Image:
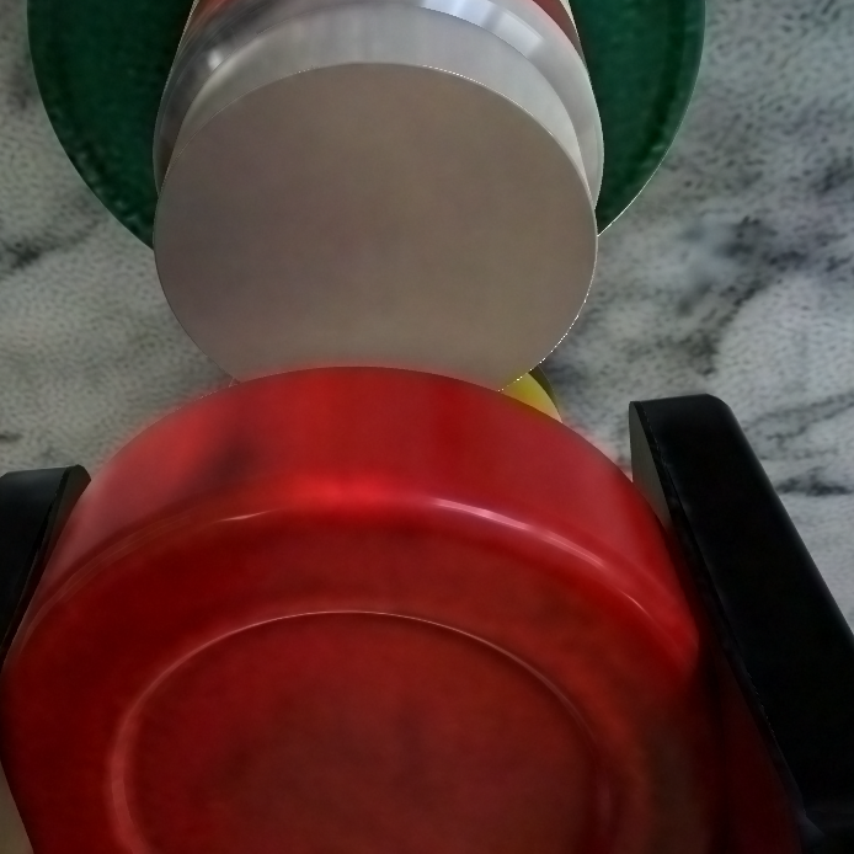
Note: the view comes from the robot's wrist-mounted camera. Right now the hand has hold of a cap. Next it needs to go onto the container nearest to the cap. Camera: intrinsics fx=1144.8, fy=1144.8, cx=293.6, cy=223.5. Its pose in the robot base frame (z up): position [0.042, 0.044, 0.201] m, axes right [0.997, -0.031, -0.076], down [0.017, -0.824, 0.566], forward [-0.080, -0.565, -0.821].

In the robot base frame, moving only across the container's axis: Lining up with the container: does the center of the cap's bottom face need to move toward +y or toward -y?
+y
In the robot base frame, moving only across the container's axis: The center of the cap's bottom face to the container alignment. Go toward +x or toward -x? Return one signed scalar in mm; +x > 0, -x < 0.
0.0
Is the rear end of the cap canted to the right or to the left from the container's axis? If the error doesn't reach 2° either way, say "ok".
ok
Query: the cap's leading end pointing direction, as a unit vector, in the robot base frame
[-0.01, -0.19, -0.98]
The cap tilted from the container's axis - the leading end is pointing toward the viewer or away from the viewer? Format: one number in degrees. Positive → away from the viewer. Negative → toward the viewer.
11
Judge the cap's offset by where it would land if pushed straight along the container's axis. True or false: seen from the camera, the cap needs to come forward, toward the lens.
True
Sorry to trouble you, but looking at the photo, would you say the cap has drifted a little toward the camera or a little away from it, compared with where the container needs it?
away
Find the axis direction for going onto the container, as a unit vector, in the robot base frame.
[0.00, 0.00, -1.00]
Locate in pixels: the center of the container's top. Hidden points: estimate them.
(372, 261)
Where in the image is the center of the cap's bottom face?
(361, 639)
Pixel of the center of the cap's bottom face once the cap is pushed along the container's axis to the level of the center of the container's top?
(371, 325)
